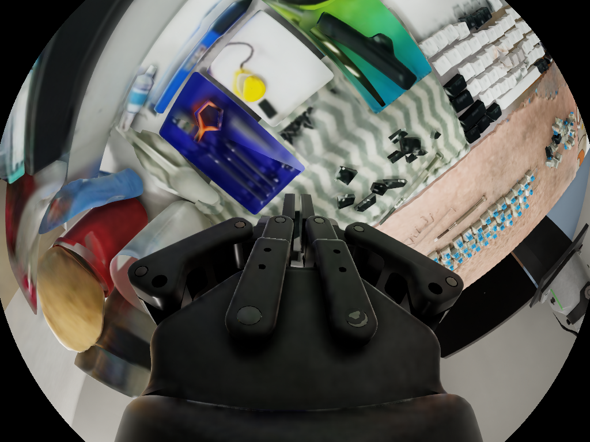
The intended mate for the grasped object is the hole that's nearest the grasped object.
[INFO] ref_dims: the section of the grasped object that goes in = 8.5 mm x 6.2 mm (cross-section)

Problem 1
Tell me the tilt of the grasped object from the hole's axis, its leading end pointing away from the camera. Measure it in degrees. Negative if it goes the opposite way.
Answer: -1
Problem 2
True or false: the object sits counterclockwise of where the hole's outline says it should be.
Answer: True.
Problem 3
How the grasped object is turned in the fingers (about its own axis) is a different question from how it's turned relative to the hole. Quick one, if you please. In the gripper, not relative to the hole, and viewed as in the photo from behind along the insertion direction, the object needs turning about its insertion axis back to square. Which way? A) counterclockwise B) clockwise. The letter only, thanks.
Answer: B
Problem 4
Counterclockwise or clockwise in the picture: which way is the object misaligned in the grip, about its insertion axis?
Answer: counterclockwise
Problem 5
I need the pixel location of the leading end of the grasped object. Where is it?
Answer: [293, 236]
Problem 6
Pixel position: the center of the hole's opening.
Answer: [291, 255]
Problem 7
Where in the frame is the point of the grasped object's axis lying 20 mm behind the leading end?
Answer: [296, 213]
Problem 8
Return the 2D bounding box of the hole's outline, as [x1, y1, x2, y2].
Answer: [282, 250, 299, 260]
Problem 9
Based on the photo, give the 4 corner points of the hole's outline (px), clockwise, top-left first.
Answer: [283, 250], [299, 251], [298, 260], [282, 259]
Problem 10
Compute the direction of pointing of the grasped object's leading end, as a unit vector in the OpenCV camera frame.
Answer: [-0.09, 0.82, 0.56]
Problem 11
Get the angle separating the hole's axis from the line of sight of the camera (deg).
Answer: 46°
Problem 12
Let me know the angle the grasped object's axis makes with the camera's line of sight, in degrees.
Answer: 52°
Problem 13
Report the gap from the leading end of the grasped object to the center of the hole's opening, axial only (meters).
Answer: 0.0190 m
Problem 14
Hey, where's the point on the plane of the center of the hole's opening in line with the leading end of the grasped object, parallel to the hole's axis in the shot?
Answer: [291, 255]
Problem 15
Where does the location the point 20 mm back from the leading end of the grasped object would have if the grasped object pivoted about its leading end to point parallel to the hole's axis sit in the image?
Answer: [296, 214]
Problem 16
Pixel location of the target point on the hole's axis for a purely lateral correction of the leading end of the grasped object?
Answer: [293, 236]
